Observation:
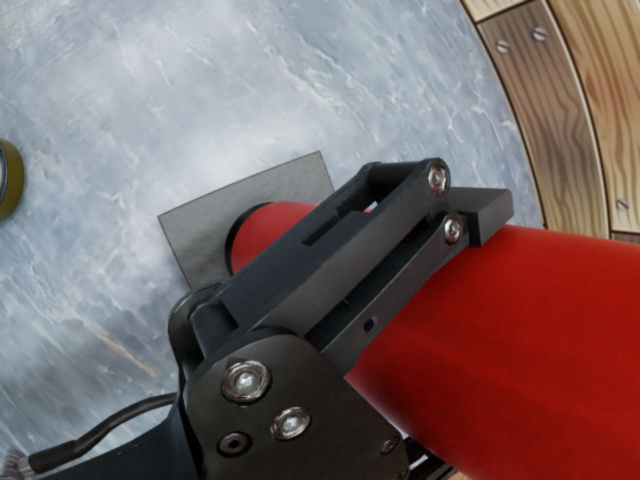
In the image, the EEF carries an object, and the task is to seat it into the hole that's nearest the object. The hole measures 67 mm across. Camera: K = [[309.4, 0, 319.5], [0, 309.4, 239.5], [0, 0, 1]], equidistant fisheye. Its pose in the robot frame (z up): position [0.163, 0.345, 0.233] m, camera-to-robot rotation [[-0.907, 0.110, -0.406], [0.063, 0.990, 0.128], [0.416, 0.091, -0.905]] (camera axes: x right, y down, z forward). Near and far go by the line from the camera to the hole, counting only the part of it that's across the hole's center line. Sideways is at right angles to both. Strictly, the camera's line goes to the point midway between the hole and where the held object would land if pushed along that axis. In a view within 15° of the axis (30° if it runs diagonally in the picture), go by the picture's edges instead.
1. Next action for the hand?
Swing the object's tail end 7° toward the viewer, pivoting on its leading end. Shift the object 0.9 mm away from the viewer. Then push it straight in.

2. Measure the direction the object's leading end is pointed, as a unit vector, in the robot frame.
[0.11, -0.06, -0.99]

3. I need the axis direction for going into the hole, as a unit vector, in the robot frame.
[0.00, 0.00, -1.00]

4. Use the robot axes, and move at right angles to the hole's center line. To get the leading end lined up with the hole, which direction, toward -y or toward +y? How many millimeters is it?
0.7 mm +y

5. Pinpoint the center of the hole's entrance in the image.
(273, 251)

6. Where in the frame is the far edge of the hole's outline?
(314, 270)

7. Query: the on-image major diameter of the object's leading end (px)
105

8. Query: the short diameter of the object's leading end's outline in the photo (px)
94

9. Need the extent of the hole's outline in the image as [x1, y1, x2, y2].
[224, 202, 318, 299]

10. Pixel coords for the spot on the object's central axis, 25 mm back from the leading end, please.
(300, 263)

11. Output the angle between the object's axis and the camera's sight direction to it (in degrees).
27

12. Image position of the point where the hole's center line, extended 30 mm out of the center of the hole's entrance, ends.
(288, 258)

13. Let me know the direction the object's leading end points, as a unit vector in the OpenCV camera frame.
[-0.52, -0.14, 0.84]

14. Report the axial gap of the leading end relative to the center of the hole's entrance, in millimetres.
20.2

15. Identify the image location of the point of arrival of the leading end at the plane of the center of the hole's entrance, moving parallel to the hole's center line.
(272, 250)

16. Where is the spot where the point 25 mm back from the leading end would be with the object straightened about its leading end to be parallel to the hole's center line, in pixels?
(295, 261)
